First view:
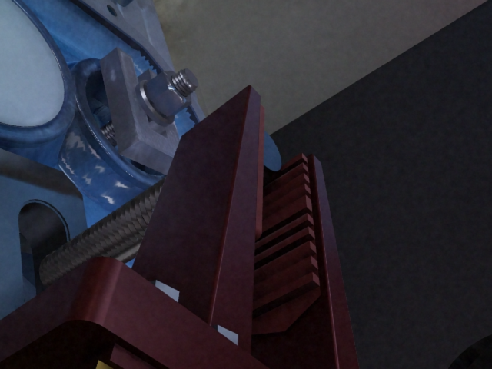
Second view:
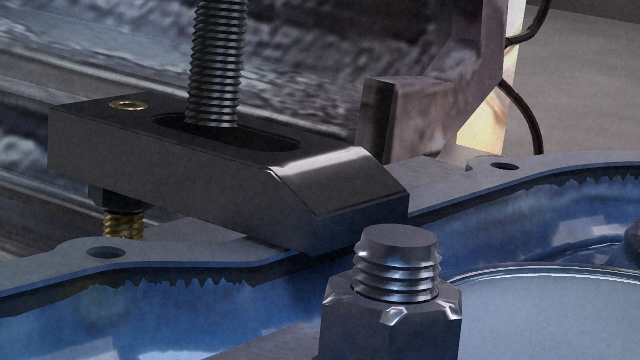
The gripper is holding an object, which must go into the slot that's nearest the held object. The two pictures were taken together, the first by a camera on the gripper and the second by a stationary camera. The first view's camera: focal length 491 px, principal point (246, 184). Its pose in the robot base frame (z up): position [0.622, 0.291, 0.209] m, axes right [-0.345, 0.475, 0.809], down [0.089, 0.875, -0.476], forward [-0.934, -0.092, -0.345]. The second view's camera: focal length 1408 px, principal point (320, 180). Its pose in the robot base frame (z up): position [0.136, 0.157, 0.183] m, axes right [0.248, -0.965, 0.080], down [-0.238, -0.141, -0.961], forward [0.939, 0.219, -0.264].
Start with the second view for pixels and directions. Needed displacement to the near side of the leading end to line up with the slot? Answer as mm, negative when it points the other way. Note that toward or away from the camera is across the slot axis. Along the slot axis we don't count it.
-0.1
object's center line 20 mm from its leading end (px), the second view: (217, 51)
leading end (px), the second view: (210, 123)
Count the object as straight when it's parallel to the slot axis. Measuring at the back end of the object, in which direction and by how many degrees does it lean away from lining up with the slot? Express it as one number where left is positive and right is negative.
-2°
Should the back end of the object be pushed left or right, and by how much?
Left, 2°
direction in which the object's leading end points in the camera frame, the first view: [-0.76, 0.44, 0.48]
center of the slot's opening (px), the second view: (223, 131)
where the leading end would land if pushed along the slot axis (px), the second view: (210, 130)
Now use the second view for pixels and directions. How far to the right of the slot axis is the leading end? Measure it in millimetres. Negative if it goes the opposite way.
-3.5
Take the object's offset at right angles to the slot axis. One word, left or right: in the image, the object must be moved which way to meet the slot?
right
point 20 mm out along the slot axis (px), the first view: (92, 241)
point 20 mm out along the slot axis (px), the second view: (227, 60)
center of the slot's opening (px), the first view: (49, 268)
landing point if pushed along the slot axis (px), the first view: (56, 276)
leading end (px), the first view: (60, 274)
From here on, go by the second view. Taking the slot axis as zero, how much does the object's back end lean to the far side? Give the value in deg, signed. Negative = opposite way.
9
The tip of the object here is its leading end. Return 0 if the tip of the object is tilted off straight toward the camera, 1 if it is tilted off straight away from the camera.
0
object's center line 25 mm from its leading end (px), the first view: (108, 244)
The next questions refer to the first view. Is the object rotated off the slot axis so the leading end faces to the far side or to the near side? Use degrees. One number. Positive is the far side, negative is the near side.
9
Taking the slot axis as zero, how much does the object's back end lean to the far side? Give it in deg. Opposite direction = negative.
-9
